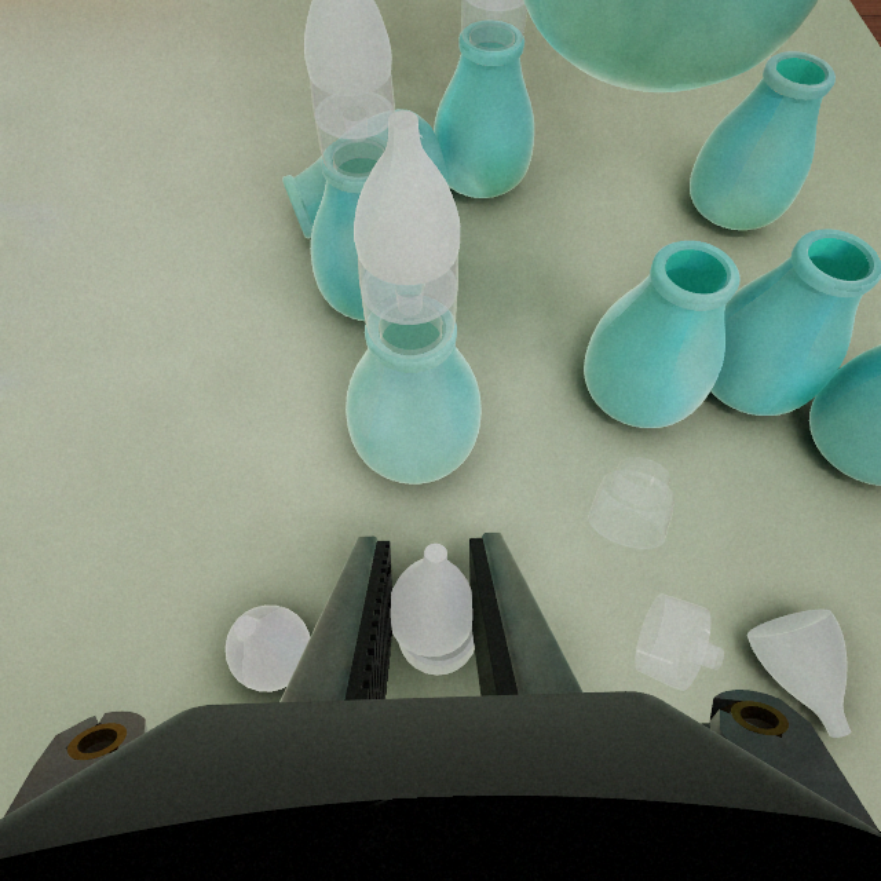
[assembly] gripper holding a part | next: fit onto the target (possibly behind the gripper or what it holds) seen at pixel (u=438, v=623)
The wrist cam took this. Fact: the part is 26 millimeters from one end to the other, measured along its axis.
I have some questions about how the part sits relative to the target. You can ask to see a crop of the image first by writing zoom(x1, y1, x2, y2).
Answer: zoom(320, 520, 500, 700)
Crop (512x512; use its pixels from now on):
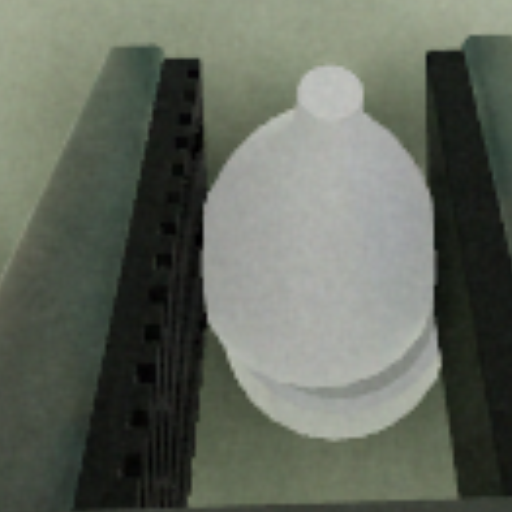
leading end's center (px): [317, 274]
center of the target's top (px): [337, 293]
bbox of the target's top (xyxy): [223, 180, 451, 412]
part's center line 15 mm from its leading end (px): [325, 175]
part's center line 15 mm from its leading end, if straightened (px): [318, 225]

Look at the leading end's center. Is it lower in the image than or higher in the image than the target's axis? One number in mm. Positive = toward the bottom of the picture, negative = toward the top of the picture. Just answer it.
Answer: -0.5

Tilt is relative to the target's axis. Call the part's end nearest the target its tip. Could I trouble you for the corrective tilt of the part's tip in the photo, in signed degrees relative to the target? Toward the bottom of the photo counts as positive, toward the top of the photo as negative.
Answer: -15°

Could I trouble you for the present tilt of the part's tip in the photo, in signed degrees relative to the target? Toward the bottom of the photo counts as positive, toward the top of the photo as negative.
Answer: +15°

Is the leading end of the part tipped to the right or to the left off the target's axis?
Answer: left

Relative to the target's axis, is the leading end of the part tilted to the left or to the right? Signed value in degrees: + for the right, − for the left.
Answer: -2
